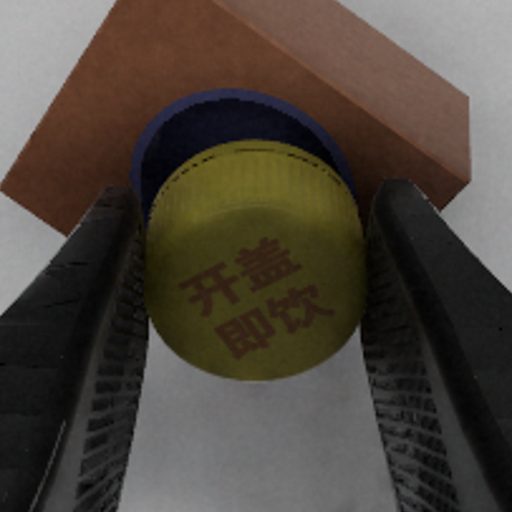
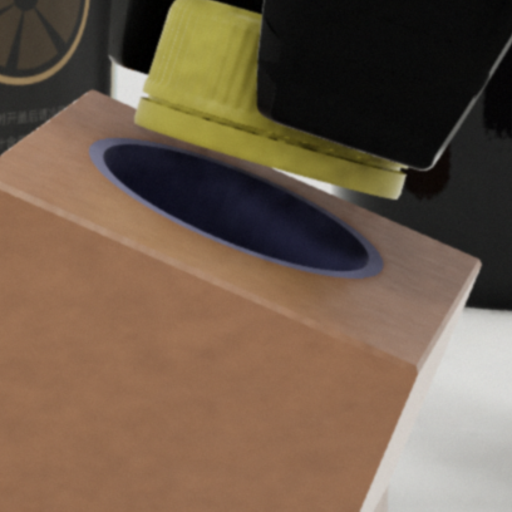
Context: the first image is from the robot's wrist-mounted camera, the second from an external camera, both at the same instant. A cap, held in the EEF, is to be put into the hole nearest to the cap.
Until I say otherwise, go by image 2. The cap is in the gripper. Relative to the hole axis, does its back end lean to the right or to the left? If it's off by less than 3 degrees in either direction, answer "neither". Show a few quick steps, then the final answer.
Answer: Leading end at x=265, y=160
10 mm back along its center line: x=291, y=74
If it were straight, that would be at x=299, y=79
The difference has a component of 9.8 px to the left
At about 9.01 px/mm, that's 9.8 / 9.01 = 1.1 mm
Its back end leans asin(1.1 / 10) = 6° that way, so its leading end points to the right
Answer: left
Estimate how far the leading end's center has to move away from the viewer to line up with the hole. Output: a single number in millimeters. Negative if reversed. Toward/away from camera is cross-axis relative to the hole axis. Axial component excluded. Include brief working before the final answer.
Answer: Image 2: leading end at x=265, y=160, hole at x=236, y=206
Image 1: leading end at x=254, y=232, hole at x=240, y=194
Let g be the gap along the axis, d the offset away from image 2's camera, and s the offset to the right in image 2
s ≈ 1.1 mm
In image 2 it looks 5.9 mm out along the axis: 0.97 g + 0.24 d = 5.9
In image 1 it looks 4.0 mm across the axis (right is positive): 0.99 d - 0.14 s = 4.0
Solving: g = 5.0 mm, d = 4.2 mm
Answer: -4.2
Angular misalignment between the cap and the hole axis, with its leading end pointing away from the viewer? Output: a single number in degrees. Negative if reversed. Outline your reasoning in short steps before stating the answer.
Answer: If it were straight, the cap would be seen about 77° from end-on
It's seen about 88° from end-on
Its back end leans 88 - 77 = 11° away from the viewer, so its leading end points toward the viewer
Answer: -11
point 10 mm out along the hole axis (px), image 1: x=224, y=231
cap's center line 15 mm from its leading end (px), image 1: x=255, y=296
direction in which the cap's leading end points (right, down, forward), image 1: [0.00, -0.40, 0.92]
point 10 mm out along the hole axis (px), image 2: x=270, y=124
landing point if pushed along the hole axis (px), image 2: x=249, y=201
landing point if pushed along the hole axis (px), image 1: x=261, y=213
